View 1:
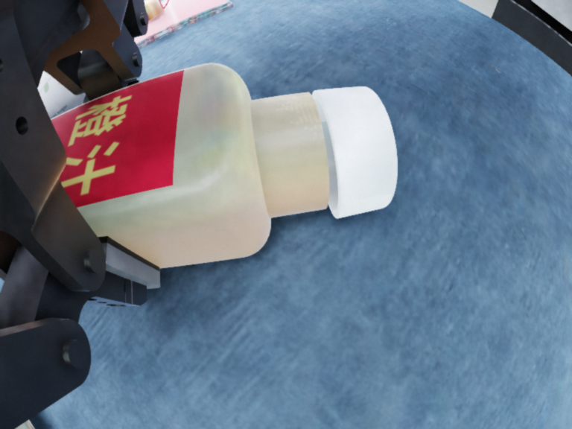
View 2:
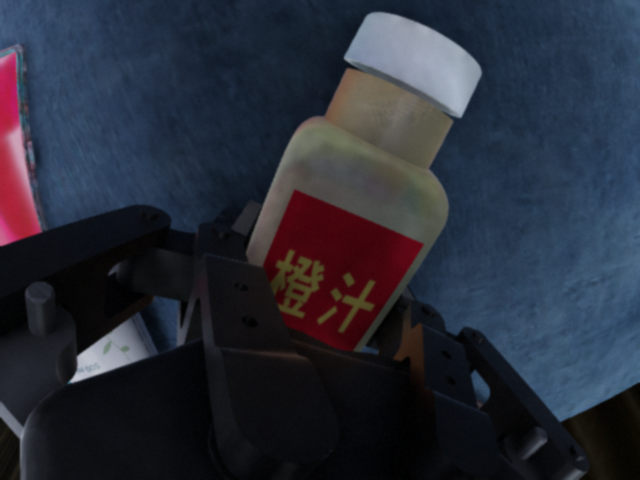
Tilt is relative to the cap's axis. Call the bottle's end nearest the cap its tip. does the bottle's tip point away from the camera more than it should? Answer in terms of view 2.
yes
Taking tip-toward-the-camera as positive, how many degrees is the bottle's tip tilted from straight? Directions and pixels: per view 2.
-3 degrees
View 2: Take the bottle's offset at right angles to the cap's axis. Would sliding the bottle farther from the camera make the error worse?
No
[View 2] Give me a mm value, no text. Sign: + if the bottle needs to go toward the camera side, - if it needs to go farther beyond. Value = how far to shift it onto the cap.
-2.6
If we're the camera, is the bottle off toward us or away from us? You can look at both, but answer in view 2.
toward us
